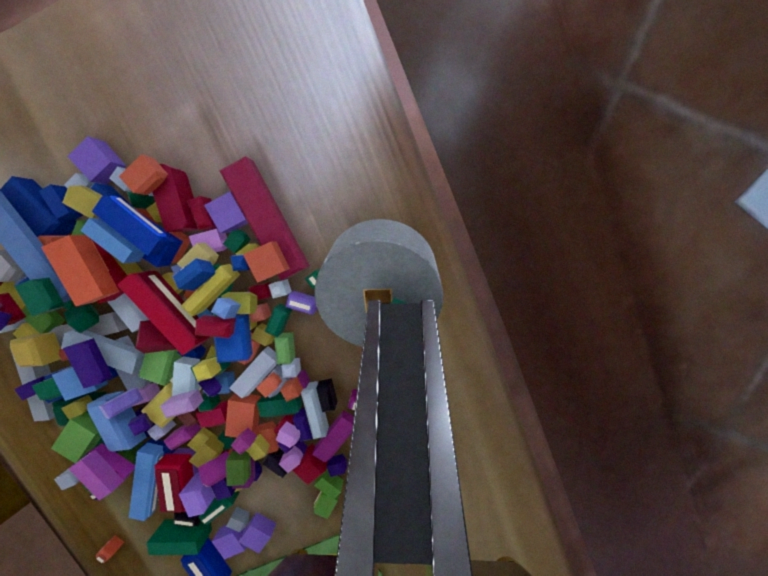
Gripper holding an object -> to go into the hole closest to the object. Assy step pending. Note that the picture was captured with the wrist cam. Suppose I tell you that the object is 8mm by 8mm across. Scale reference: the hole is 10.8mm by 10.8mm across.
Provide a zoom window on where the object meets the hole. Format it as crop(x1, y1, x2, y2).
crop(360, 240, 480, 360)
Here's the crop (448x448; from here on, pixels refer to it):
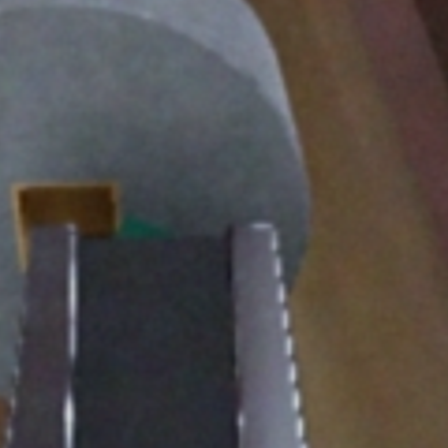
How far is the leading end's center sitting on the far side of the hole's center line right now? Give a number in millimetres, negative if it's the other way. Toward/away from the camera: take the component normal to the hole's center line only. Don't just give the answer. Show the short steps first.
Leading end at (142, 254), hole at (68, 227)
Gap along the axis ≈ 2.3 mm
Pushed straight in, it lands at (142, 243)
Its miss has a component of 11.4 px farther from the camera
Scale that way ≈ 7.34 px/mm
Offset = 11.4 / 7.34 = 1.6 mm
So: 1.6
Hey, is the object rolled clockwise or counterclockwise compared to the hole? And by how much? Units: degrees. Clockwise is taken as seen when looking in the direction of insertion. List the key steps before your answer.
Across its leading end, its midline runs from (110, 241) to (174, 266)
Matched to the hole, that would run from (107, 255) to (177, 252)
So it's rolled about 28° clockwise
So: clockwise, 28 degrees
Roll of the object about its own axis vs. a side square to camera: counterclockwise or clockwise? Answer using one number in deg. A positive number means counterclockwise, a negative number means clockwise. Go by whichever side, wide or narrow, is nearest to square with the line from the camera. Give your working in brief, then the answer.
Across its leading end, its midline runs from (110, 241) to (174, 266)
Square to the camera, that would run from (107, 254) to (178, 253)
So it's rolled about 26° clockwise
So: -26
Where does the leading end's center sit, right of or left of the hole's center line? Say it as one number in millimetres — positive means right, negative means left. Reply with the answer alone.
8.6
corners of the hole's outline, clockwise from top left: (16, 188), (112, 185), (117, 265), (25, 268)
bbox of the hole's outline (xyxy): [16, 185, 117, 268]
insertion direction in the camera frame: [0.04, -0.50, 0.87]
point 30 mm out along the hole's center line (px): (49, 405)
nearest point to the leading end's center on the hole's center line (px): (67, 238)
